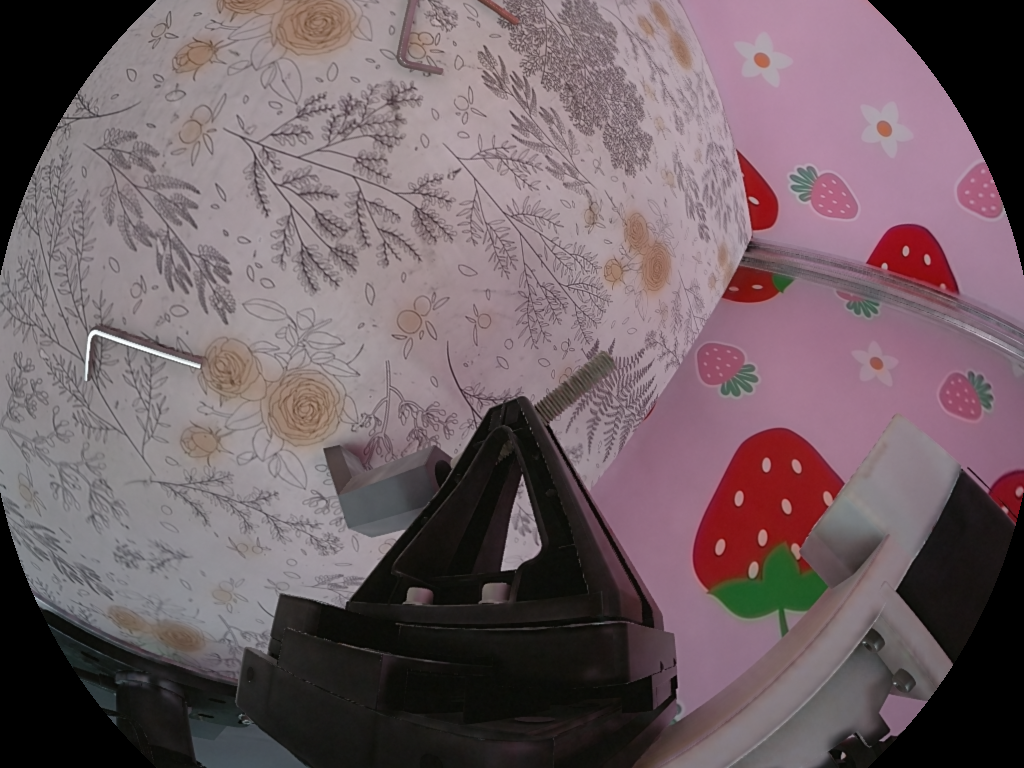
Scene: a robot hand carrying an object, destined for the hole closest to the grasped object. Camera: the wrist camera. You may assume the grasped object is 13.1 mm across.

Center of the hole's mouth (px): [446, 479]
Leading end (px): [462, 476]
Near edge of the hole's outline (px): [437, 482]
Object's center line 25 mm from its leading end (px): [520, 430]
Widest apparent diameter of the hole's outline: 41 px
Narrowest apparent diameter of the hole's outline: 20 px
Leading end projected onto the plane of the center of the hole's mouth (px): [436, 485]
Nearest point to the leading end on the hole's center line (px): [471, 470]
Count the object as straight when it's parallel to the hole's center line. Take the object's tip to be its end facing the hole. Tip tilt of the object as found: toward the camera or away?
As found, the tip is tilted 8° toward the camera.
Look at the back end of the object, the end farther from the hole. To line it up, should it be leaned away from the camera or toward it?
Toward it
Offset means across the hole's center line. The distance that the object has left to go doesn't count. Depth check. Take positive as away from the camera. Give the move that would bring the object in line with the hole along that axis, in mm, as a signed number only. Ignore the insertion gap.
+9
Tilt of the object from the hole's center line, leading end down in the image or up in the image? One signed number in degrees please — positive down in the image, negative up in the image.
17
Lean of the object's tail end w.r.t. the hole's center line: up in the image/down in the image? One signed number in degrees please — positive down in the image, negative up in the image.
-17
